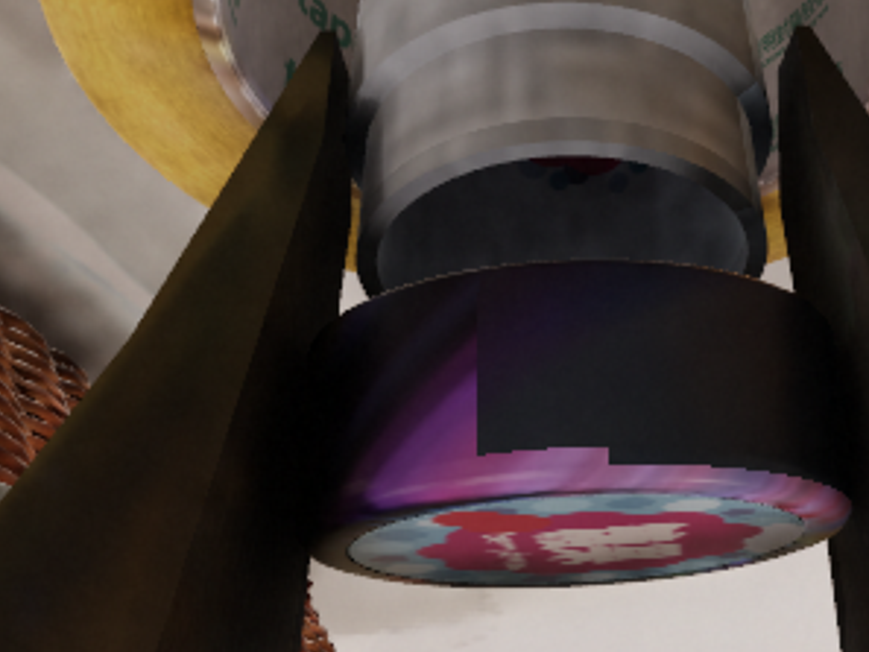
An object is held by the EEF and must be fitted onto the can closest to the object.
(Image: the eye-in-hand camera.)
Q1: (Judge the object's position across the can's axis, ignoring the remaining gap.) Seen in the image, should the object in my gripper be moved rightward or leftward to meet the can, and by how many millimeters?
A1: Leftward, 1 mm

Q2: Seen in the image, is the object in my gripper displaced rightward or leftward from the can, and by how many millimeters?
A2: Rightward, 1 mm

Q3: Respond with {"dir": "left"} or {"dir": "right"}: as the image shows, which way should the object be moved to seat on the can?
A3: {"dir": "left"}

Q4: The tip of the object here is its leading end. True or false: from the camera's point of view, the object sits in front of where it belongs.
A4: False

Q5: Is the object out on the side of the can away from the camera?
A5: Yes

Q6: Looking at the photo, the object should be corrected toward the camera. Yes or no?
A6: Yes

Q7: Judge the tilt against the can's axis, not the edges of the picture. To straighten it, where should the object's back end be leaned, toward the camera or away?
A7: It should be leaned toward the camera.

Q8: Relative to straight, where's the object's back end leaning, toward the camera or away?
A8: It's leaning away from the camera.

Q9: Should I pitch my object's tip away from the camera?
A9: Yes.
